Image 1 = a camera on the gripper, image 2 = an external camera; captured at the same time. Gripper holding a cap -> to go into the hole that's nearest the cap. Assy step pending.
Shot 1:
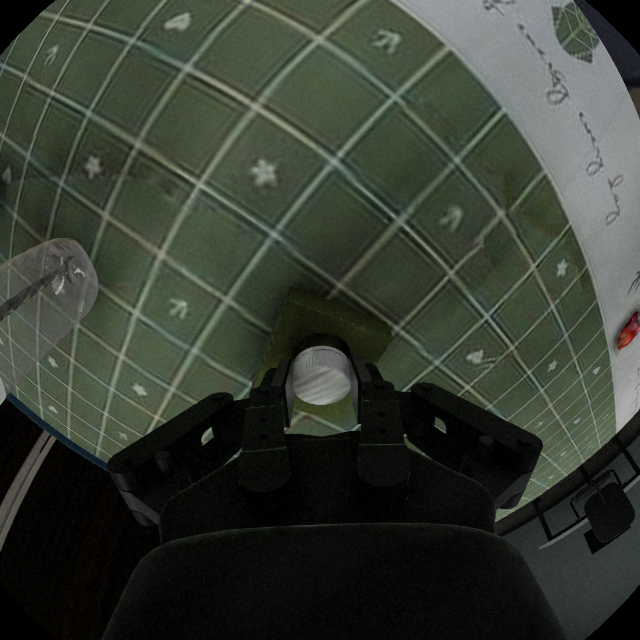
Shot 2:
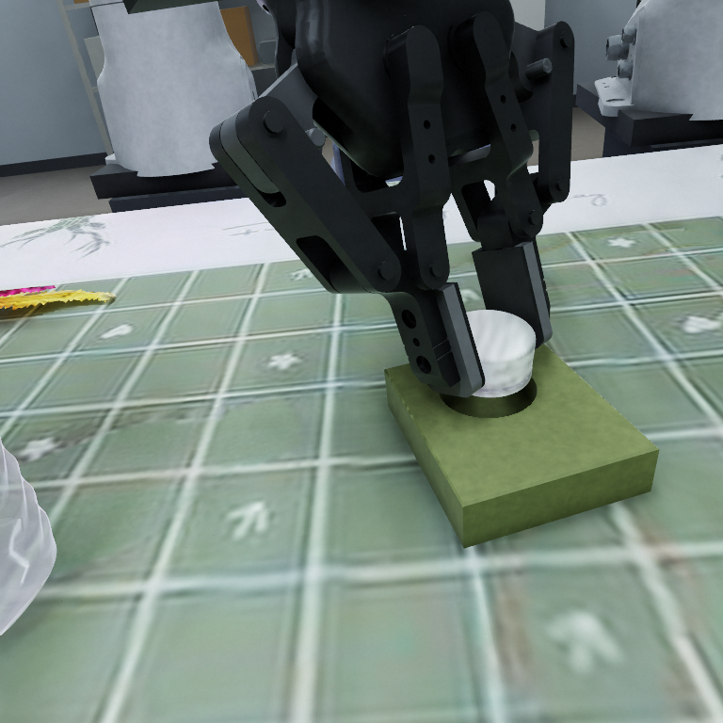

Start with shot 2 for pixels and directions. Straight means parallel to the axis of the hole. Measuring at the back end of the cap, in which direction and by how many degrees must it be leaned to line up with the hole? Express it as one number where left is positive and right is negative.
+4°
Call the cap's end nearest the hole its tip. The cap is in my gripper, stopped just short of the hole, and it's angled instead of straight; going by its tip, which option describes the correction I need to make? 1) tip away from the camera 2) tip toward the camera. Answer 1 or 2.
2
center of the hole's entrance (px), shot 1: [321, 357]
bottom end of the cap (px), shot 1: [321, 366]
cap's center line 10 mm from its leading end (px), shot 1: [321, 379]
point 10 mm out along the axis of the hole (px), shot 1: [321, 368]
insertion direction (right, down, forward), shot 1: [-0.03, -0.51, 0.86]
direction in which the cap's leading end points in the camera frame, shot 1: [-0.03, -0.58, 0.81]
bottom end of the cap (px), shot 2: [486, 369]
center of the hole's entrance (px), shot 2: [486, 387]
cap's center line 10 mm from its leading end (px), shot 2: [488, 346]
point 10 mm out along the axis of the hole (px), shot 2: [486, 365]
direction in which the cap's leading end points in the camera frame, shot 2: [0.06, 0.80, 0.60]
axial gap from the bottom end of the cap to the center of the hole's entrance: 8 mm
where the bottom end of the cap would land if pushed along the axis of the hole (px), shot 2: [486, 387]
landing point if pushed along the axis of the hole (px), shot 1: [320, 357]
